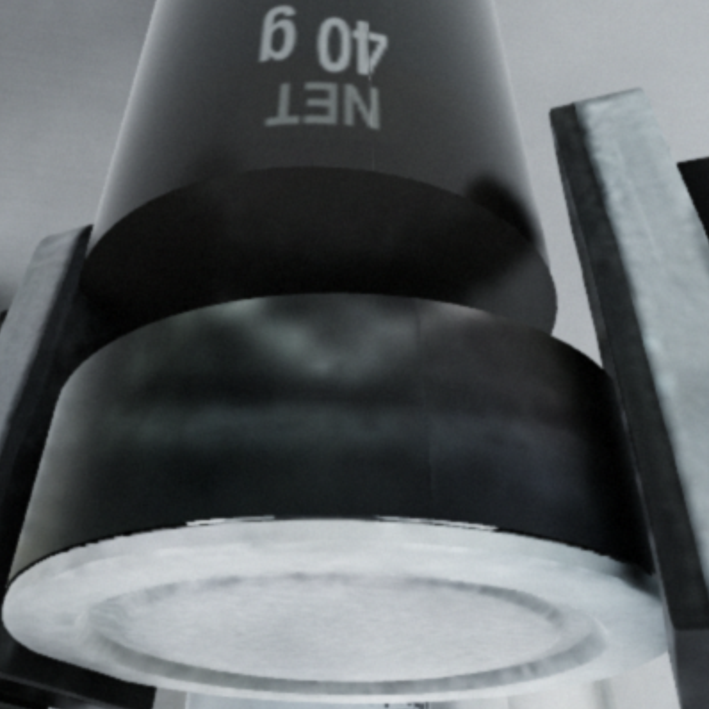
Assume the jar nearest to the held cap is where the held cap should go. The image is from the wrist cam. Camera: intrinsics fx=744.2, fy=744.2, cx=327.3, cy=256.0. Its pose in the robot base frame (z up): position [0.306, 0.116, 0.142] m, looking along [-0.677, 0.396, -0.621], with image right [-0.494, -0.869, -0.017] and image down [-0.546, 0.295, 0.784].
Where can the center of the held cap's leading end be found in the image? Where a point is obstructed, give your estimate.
[340, 456]

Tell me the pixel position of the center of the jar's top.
[317, 332]

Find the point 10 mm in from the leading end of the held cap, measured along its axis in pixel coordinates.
[339, 601]

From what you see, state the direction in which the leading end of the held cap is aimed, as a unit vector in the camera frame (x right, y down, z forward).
[0.02, -0.78, 0.63]

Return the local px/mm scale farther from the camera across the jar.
6.3

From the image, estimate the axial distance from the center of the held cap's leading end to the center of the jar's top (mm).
12 mm

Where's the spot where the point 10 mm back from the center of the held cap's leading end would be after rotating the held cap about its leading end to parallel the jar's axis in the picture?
[339, 601]

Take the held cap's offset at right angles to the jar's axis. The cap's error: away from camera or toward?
Toward the camera.

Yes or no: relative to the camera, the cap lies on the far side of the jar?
No

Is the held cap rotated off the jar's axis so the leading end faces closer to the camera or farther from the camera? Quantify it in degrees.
Farther, 1 degree

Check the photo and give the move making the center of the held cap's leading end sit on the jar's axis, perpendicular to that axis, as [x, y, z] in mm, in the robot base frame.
[-1.2, 3.0, 0.0]

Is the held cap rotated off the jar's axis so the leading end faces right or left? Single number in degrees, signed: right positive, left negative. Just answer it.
0

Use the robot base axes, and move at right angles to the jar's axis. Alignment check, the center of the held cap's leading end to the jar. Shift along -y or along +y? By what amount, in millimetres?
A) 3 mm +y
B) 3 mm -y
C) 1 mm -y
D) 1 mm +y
A

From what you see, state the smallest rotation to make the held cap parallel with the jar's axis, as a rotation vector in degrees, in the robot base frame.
[0, -1, 0]
